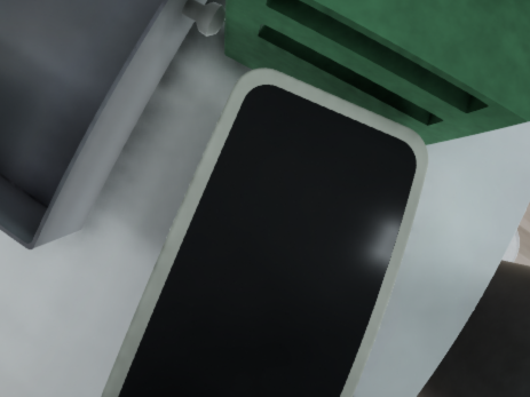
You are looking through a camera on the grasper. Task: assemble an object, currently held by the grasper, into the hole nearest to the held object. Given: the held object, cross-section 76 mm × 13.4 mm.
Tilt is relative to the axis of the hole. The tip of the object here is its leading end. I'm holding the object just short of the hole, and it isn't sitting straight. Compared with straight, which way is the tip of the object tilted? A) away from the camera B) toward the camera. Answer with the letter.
A

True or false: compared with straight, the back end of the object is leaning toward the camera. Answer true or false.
true

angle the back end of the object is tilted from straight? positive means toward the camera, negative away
+7°

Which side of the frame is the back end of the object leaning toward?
Right
